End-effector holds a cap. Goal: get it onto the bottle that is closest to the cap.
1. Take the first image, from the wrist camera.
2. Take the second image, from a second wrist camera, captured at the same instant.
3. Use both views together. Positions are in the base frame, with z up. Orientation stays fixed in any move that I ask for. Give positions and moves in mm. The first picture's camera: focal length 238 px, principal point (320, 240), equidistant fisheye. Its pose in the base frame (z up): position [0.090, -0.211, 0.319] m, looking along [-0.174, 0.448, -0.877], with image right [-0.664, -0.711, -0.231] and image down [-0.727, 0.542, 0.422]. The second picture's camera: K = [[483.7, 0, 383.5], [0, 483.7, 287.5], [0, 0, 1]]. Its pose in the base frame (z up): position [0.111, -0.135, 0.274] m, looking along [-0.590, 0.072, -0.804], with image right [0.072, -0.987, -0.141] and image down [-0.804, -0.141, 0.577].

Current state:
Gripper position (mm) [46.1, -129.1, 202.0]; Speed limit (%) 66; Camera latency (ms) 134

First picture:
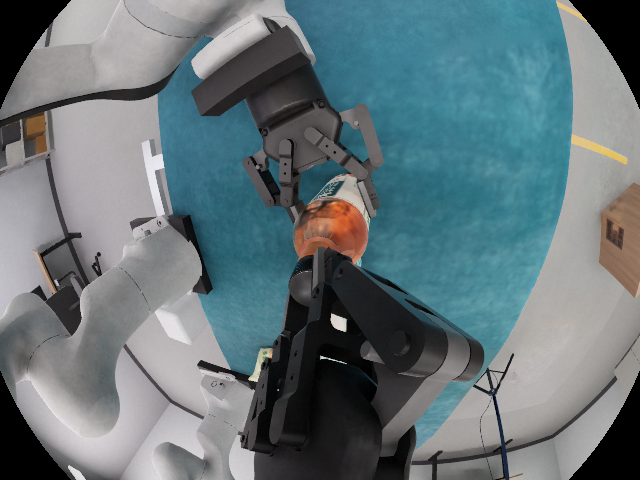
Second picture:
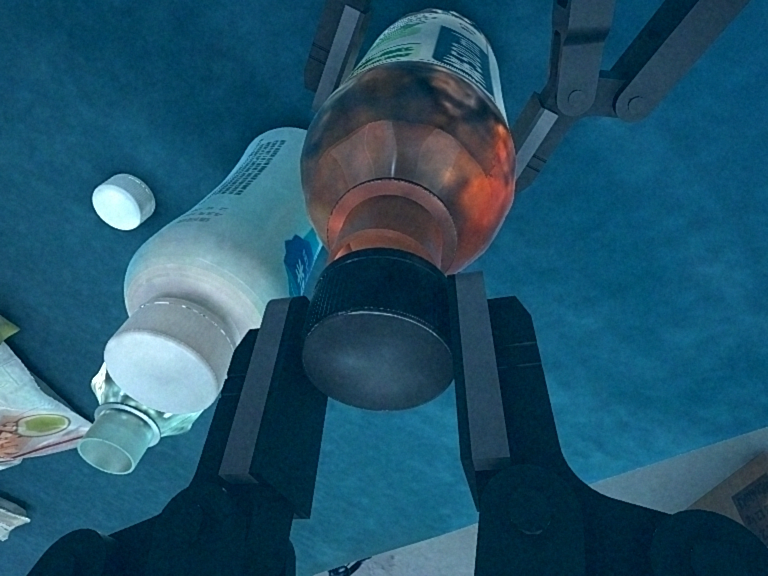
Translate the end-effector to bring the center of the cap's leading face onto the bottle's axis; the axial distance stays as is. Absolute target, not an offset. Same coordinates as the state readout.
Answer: [48.2, -127.6, 202.0]
